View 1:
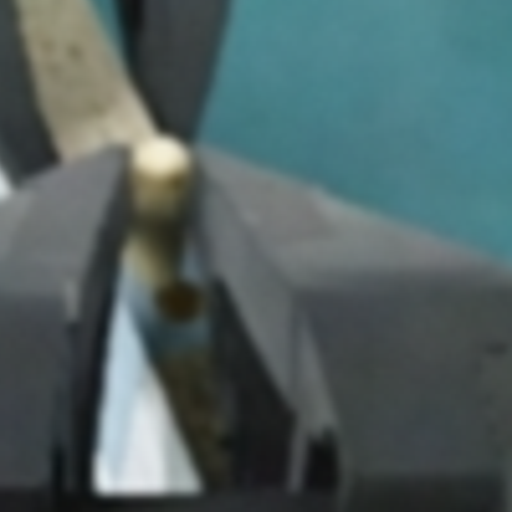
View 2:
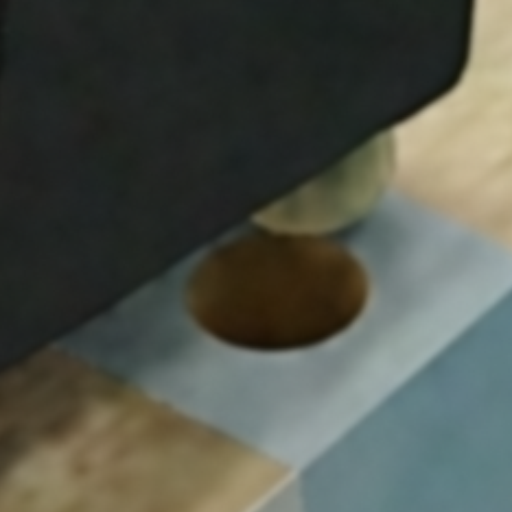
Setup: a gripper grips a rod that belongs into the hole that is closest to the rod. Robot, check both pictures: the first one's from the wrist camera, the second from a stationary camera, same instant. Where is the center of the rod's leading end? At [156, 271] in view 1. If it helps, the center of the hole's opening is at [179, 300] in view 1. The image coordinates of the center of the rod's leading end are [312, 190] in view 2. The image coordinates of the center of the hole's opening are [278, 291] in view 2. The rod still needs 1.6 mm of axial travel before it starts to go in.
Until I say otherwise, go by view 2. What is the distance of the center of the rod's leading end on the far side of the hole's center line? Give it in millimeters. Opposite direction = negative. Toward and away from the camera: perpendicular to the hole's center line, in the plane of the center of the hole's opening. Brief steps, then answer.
View 2: leading end at [312, 190], hole at [278, 291]
View 1: leading end at [156, 271], hole at [179, 300]
Let g be the gap along the axis, d the offset away from view 2's camera, and s the offset to the right in view 2
s ≈ 1.9 mm
In view 2 it looks 4.4 mm out along the axis: 0.76 g + 0.65 d = 4.4
In view 1 it looks -4.1 mm across the axis (right is positive): -0.95 d + 0.3 s = -4.1
Solving: g = 1.6 mm, d = 4.9 mm
Answer: 4.9
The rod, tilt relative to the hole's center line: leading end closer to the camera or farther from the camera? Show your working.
Leading end at [312, 190]
10 mm back along its center line: [284, 2]
If it were straight, that would be at [297, 9]
The difference has a component of 7.8 px farther from the camera
At about 14.18 px/mm, that's 7.8 / 14.18 = 0.6 mm
Its upper end leans asin(0.6 / 10) = 3° that way, so its leading end points closer to the camera
Answer: Closer
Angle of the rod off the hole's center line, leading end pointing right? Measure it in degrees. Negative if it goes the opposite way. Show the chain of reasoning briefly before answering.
Leading end at [312, 190]
10 mm back along its center line: [284, 2]
If it were straight, that would be at [297, 9]
The difference has a component of 12.7 px left
At about 23.54 px/mm, that's 12.7 / 23.54 = 0.5 mm
Its upper end leans asin(0.5 / 10) = 3° that way, so its leading end points right
Answer: 3
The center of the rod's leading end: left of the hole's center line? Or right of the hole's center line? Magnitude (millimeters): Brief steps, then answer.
Leading end at [312, 190], hole at [278, 291]
Gap along the axis ≈ 1.6 mm
Pushed straight in, it lands at [314, 217]
Its miss has a component of 42.7 px right
Scale that way ≈ 22.82 px/mm
Offset = 42.7 / 22.82 = 1.9 mm
Answer: Right, 1.9 mm
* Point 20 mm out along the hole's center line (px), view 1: [196, 211]
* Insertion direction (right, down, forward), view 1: [-0.04, 0.65, 0.76]
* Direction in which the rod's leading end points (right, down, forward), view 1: [0.04, 0.64, 0.77]
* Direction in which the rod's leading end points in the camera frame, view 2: [0.02, 0.72, 0.69]
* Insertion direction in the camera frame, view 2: [-0.05, 0.69, 0.73]
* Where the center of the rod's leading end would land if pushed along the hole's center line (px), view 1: [155, 277]
